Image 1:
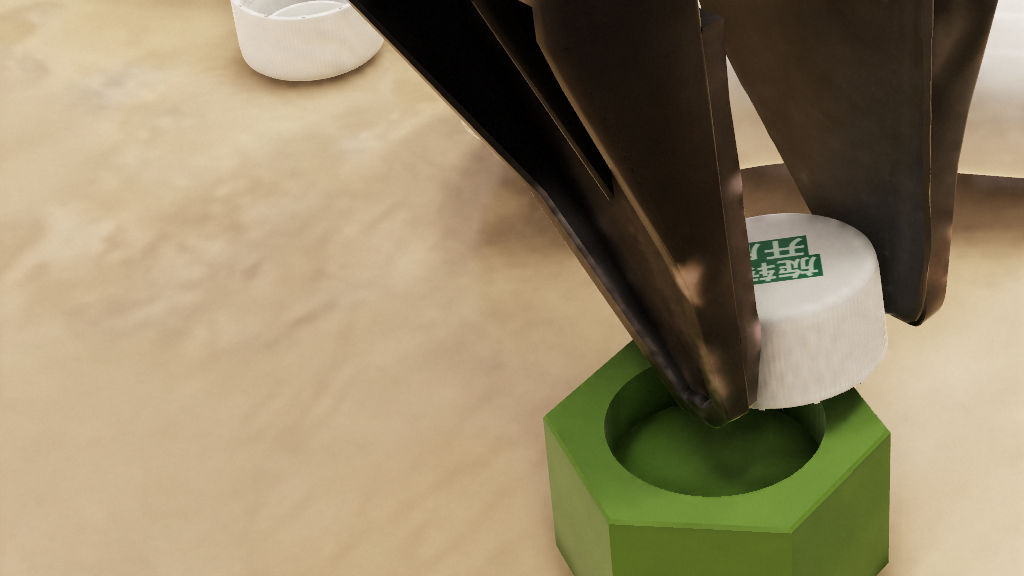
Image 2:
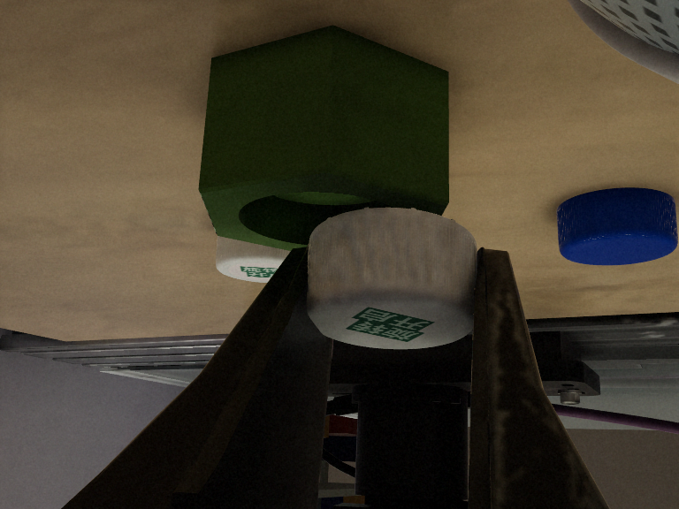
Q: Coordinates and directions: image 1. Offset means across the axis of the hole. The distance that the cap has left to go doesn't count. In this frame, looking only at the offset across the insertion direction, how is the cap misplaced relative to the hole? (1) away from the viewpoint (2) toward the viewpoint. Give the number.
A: 1
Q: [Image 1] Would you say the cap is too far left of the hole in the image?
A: No
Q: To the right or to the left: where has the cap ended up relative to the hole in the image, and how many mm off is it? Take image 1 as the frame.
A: To the right, 10.0 mm
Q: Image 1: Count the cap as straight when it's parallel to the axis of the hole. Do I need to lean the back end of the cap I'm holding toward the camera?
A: Yes.
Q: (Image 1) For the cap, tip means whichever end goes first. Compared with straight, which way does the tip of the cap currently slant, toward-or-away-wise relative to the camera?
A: Toward the camera
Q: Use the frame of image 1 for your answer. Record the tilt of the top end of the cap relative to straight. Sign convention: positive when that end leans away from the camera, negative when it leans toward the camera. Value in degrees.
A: 7°
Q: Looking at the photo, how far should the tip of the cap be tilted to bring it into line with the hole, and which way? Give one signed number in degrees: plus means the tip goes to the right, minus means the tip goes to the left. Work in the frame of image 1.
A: -5°
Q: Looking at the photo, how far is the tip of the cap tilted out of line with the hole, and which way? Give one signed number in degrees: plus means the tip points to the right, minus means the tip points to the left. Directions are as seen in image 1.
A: 5°
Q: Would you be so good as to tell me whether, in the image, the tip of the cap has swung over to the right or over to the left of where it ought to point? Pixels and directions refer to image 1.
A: It has swung 5° over to the right.
